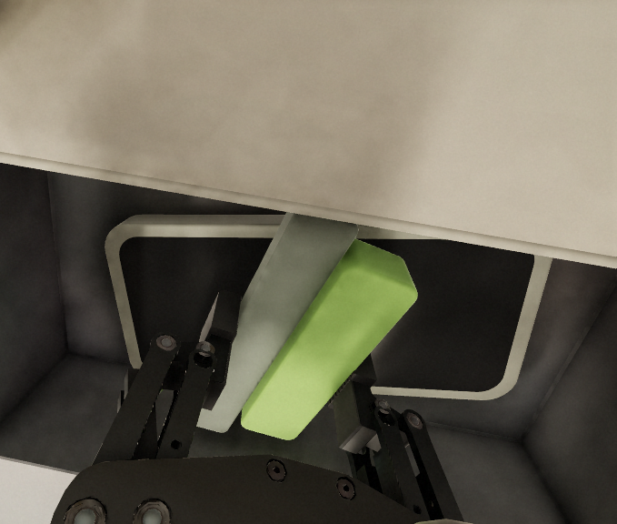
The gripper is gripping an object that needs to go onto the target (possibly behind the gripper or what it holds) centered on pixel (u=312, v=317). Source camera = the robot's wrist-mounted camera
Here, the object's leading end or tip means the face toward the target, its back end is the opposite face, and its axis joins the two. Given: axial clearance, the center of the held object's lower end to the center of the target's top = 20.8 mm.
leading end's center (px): (286, 334)
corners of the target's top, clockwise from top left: (96, 223), (565, 225), (512, 404), (132, 382)
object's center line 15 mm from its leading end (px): (285, 370)
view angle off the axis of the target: 32°
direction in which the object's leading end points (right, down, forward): [0.04, -0.58, 0.81]
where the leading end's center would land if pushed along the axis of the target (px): (290, 303)
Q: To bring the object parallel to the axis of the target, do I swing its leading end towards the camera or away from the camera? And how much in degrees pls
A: away, 11°
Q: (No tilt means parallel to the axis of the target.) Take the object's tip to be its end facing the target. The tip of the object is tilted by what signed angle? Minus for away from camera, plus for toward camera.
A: +11°
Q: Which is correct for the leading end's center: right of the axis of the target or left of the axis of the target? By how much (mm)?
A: left, 9.1 mm
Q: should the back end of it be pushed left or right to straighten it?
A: left
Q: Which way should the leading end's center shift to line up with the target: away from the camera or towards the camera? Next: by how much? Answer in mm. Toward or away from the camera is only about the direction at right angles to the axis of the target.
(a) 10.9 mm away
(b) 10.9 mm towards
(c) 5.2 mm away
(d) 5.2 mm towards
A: c
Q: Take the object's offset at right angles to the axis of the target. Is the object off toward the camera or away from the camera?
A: toward the camera
